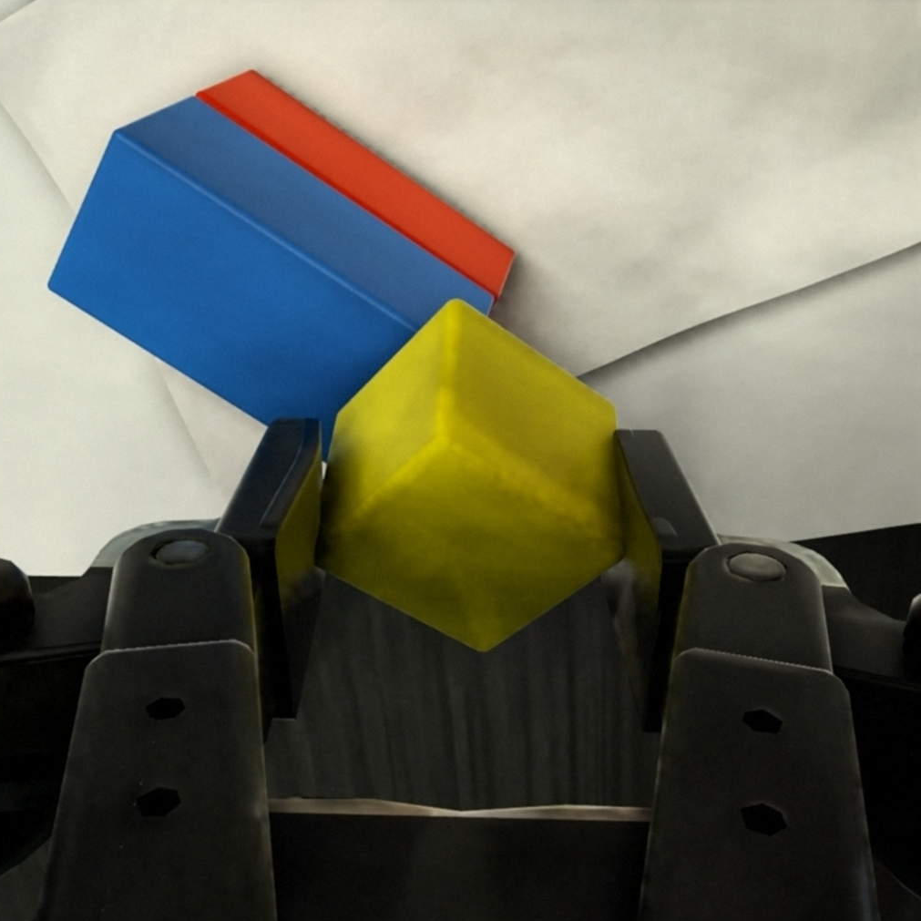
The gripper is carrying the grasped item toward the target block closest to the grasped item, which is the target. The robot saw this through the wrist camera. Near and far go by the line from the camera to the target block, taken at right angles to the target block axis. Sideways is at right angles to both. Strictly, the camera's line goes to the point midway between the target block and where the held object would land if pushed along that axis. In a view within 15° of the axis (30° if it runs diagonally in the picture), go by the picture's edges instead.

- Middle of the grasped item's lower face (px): (475, 408)
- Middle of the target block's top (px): (252, 325)
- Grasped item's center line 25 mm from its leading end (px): (465, 544)
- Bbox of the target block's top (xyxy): [41, 125, 472, 498]
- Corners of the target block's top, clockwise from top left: (112, 125), (472, 362), (375, 498), (41, 289)
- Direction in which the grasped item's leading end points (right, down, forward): [0.06, -0.70, 0.71]
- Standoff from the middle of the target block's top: 7.7 mm
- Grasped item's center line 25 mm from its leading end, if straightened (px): (444, 497)
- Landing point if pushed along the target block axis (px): (482, 385)
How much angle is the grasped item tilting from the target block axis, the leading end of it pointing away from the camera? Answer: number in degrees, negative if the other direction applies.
-11
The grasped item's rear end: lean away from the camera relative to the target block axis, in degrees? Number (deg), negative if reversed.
+11
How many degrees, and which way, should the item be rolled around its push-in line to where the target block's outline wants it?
8° counterclockwise.
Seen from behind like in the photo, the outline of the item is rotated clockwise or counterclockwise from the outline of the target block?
clockwise
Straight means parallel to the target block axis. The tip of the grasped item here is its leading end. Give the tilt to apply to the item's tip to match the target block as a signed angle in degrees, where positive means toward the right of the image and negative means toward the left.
+13°
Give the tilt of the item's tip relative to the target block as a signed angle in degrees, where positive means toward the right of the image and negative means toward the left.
-13°
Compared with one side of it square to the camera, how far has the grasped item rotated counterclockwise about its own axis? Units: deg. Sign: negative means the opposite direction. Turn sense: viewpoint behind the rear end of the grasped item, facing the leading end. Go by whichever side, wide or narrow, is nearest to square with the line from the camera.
-36
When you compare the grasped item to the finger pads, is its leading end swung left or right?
Right
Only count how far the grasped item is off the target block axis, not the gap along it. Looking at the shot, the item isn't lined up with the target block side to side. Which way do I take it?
Left
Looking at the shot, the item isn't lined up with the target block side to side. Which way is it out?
Right
